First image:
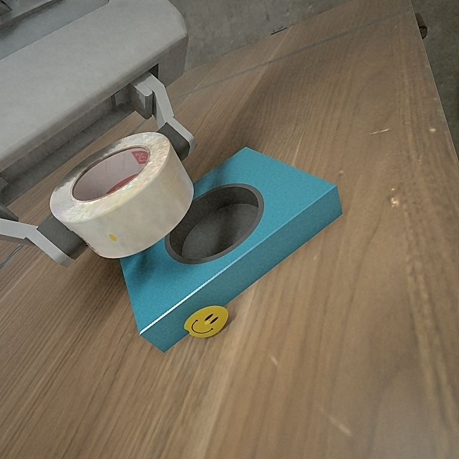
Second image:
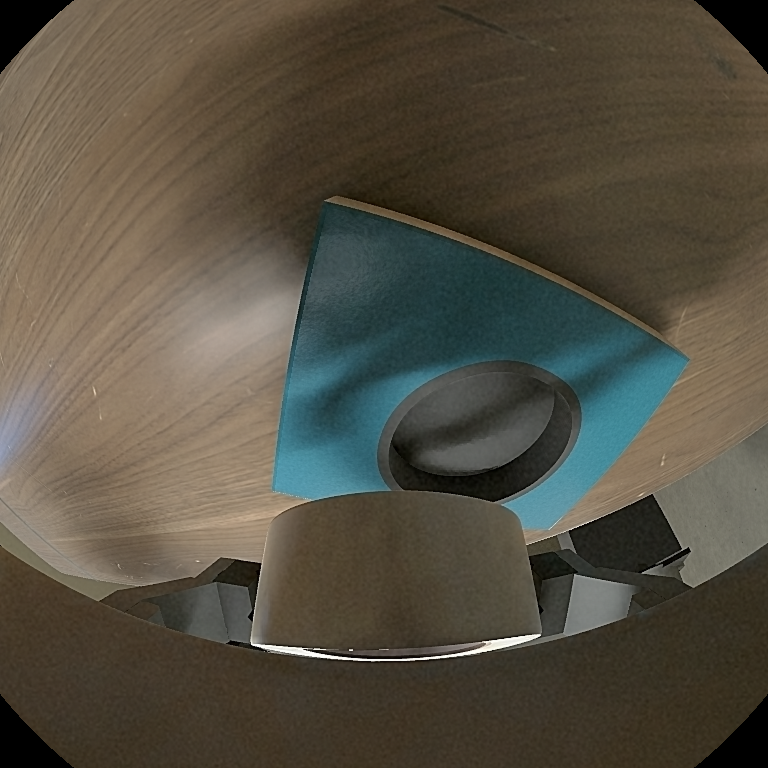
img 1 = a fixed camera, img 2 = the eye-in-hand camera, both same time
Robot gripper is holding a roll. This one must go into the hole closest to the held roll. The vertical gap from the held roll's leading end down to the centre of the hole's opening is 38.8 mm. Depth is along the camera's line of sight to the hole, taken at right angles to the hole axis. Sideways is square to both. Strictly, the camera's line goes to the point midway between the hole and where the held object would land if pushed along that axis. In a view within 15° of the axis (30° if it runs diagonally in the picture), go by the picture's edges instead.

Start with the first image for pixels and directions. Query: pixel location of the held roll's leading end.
(141, 210)

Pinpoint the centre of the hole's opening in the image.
(212, 219)

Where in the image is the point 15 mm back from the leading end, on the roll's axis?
(126, 190)

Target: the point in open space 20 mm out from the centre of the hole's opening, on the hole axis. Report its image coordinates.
(199, 197)

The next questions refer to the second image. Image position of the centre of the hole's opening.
(484, 452)

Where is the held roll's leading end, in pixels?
(394, 550)

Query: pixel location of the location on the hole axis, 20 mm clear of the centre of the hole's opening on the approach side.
(497, 497)

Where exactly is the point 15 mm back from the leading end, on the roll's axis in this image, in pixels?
(395, 604)

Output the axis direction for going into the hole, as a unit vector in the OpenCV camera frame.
[-0.01, -0.57, 0.82]

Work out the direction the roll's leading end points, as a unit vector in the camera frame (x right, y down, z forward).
[-0.01, -0.67, 0.75]

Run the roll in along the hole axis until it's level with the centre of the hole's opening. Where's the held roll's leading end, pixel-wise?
(391, 449)

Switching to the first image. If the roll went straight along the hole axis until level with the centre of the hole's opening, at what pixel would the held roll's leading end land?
(176, 252)

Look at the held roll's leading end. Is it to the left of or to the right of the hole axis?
left

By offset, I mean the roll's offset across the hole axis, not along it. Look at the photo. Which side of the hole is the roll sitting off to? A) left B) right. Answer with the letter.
A

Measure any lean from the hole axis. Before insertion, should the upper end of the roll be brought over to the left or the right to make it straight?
left

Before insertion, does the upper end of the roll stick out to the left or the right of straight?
right

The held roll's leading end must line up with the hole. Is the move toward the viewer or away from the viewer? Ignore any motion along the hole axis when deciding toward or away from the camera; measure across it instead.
away

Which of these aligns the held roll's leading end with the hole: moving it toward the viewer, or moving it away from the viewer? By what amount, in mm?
7.4 mm away

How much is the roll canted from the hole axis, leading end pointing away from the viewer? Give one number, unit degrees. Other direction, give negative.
7

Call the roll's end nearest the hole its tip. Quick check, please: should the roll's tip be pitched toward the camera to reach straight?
Yes

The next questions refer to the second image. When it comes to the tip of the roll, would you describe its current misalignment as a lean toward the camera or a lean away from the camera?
Toward

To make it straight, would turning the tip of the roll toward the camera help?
No

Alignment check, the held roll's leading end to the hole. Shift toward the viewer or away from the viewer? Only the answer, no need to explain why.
away

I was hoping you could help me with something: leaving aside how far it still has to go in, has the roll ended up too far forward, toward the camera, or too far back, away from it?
forward
